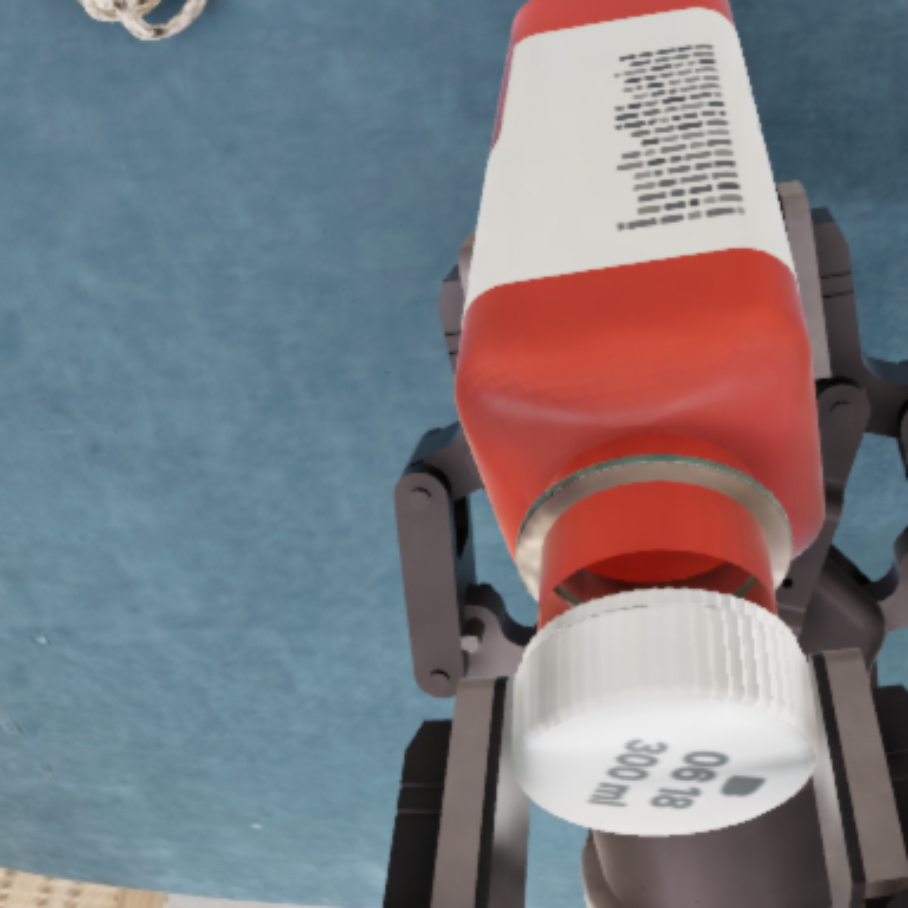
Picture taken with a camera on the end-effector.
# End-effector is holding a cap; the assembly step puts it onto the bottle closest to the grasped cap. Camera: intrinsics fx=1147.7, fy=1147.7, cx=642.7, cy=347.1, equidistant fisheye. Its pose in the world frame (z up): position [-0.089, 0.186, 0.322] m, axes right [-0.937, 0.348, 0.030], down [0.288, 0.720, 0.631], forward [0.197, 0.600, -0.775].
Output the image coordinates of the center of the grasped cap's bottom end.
(661, 668)
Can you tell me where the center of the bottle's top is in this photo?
(654, 560)
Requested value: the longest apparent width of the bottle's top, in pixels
278 px
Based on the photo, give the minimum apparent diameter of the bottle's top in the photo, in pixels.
180 px
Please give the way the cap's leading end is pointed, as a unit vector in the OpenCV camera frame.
[-0.04, -0.66, 0.75]
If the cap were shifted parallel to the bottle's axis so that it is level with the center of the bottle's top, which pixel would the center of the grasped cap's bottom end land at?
(655, 551)
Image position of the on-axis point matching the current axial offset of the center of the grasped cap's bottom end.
(660, 676)
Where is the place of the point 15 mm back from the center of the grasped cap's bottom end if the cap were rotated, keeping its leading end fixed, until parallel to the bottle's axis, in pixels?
(665, 760)
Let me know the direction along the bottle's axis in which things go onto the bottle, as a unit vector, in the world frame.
[0.00, 0.00, -1.00]
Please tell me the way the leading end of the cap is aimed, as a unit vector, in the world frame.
[-0.01, -0.04, -1.00]
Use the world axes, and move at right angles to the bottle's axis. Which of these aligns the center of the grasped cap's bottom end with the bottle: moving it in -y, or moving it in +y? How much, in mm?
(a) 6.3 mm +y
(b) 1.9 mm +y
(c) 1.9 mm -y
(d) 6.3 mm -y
b
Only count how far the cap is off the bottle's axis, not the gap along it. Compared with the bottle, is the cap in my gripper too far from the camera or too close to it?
It's too close to the camera.
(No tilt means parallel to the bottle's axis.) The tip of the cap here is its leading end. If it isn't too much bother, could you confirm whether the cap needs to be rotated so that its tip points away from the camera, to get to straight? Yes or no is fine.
Yes
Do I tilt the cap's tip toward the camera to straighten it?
No.
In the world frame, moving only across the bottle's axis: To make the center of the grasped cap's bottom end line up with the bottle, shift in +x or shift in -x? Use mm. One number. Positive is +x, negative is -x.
0.8
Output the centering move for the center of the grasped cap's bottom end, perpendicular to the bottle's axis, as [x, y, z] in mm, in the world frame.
[0.8, 1.9, 0.0]
